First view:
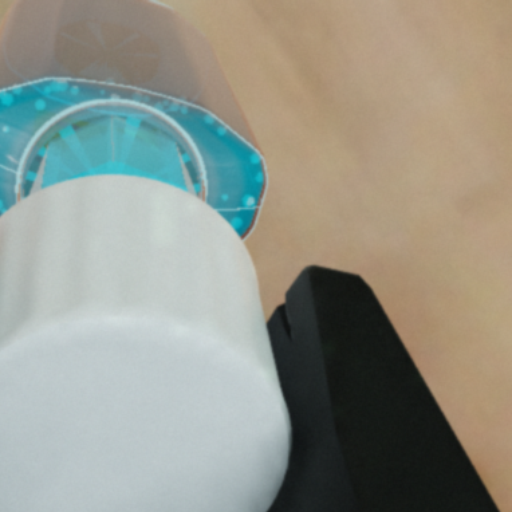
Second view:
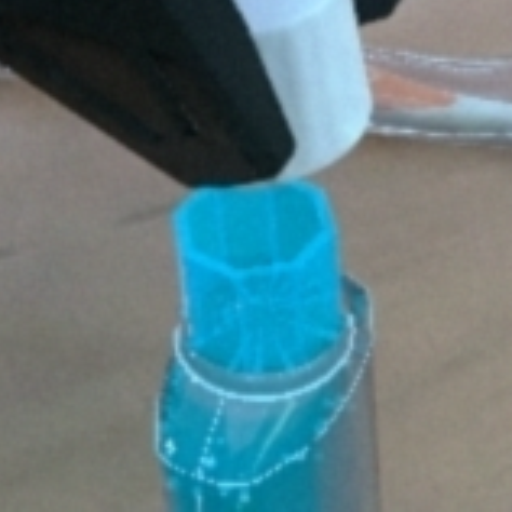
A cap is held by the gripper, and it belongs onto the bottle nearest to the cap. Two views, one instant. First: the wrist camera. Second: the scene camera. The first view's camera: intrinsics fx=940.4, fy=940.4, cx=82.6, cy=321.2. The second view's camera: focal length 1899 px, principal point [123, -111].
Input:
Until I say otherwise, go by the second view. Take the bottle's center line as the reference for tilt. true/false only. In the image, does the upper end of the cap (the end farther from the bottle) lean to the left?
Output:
true
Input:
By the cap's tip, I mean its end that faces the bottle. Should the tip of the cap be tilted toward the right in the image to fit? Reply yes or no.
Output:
no
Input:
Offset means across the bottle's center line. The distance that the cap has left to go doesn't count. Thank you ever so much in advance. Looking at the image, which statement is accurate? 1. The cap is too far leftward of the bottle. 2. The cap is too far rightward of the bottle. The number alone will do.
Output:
2
